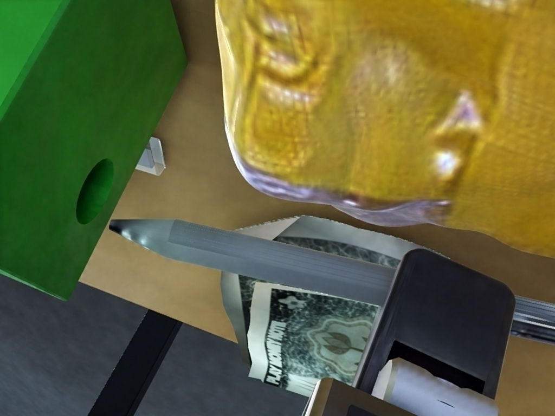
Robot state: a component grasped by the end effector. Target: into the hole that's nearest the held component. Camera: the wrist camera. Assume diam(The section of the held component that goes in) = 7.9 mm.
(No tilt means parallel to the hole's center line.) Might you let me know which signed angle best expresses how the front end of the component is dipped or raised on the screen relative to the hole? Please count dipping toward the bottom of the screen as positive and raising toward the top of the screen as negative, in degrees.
+10°

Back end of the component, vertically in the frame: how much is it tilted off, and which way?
10°, up

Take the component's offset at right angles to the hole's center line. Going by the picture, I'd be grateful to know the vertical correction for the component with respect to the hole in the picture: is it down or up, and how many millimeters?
Up, 5 mm

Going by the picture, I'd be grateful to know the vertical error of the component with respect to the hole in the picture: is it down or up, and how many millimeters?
Down, 5 mm

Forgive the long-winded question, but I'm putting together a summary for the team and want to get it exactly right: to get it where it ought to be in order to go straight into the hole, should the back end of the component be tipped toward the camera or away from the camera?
Toward

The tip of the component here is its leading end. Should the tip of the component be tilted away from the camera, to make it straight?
Yes

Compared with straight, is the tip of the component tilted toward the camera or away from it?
The tip is tilted 6° toward the camera.
